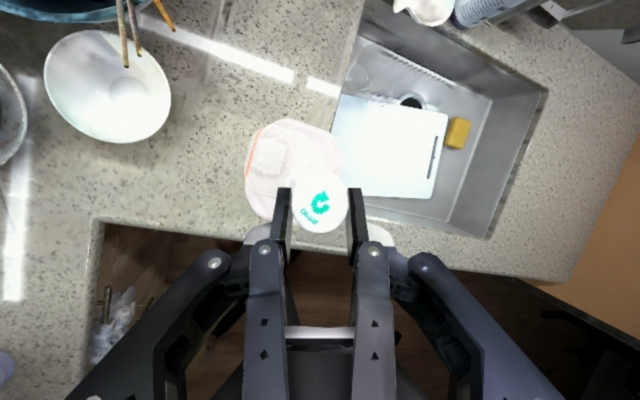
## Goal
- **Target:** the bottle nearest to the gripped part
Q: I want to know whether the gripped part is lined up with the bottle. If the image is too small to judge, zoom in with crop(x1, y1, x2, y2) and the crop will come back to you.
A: crop(270, 150, 370, 250)
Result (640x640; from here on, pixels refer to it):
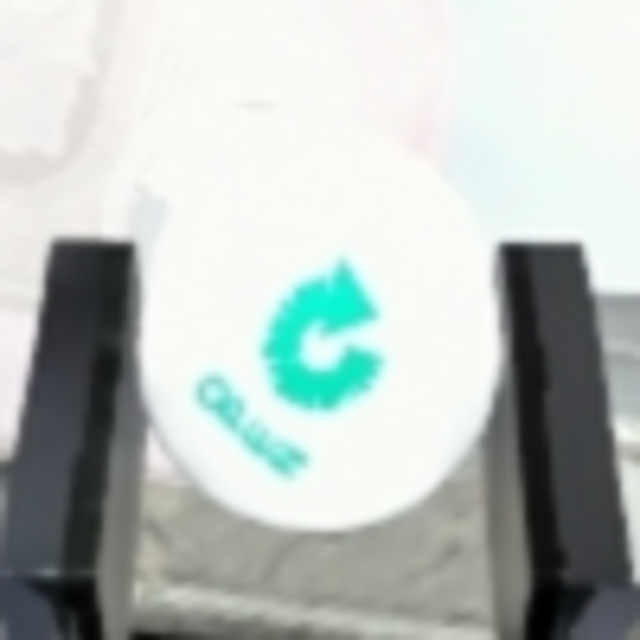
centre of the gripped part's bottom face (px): (321, 300)
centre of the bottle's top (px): (303, 260)
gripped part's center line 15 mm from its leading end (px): (322, 339)
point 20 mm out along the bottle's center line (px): (368, 307)
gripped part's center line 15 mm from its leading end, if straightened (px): (372, 340)
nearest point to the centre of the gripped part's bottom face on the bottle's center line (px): (322, 274)
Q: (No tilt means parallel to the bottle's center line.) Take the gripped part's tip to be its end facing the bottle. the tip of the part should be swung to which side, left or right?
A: left
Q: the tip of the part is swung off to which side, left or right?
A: right
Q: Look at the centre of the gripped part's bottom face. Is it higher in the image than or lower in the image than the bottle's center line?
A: lower
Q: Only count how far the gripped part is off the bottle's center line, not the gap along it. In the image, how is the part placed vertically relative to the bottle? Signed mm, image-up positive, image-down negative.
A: -2.6 mm
